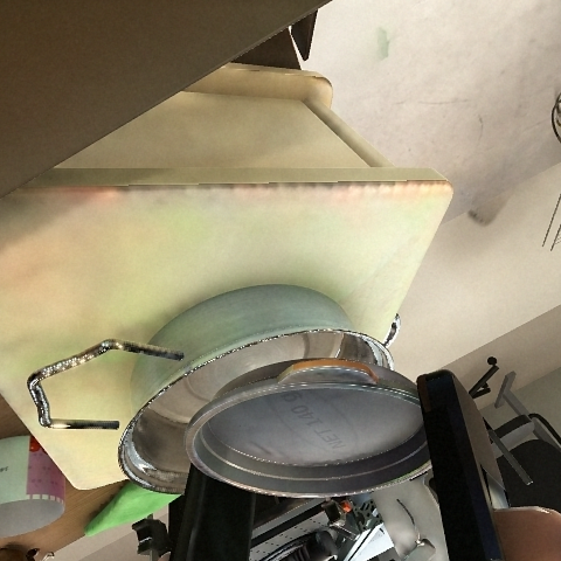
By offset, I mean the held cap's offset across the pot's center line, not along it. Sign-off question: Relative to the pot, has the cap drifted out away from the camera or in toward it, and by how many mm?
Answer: In toward the camera, 30.6 mm
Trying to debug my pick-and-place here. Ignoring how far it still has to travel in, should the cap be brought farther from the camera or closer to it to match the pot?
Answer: Farther
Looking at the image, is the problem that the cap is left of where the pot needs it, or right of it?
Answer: It's right of it.
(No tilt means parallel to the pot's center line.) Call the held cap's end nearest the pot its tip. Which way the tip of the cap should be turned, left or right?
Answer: It should be turned to the left.
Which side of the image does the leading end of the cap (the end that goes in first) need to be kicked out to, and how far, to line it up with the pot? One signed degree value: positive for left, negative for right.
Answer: 20.3°
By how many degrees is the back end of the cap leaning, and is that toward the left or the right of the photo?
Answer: 20.3°, toward the left.
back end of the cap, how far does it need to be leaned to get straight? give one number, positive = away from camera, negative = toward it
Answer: +5.0°
